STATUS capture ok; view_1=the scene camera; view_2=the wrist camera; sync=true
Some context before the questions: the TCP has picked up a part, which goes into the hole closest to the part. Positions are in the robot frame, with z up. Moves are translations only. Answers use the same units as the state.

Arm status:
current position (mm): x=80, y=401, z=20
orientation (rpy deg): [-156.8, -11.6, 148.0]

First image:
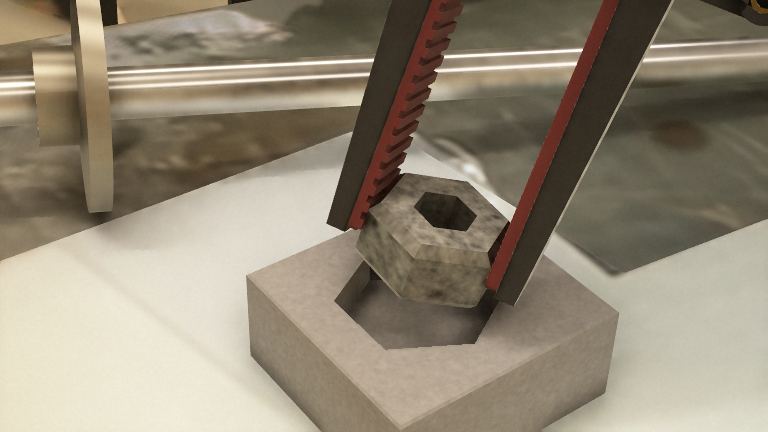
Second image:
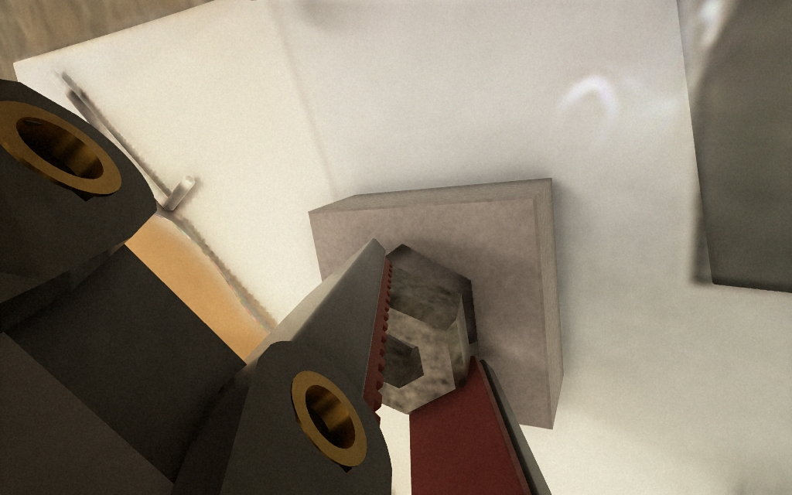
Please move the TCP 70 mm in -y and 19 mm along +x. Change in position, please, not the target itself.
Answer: x=19, y=-70, z=0

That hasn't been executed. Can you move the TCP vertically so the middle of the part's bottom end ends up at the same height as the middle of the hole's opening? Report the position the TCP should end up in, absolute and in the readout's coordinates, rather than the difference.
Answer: x=80, y=401, z=12
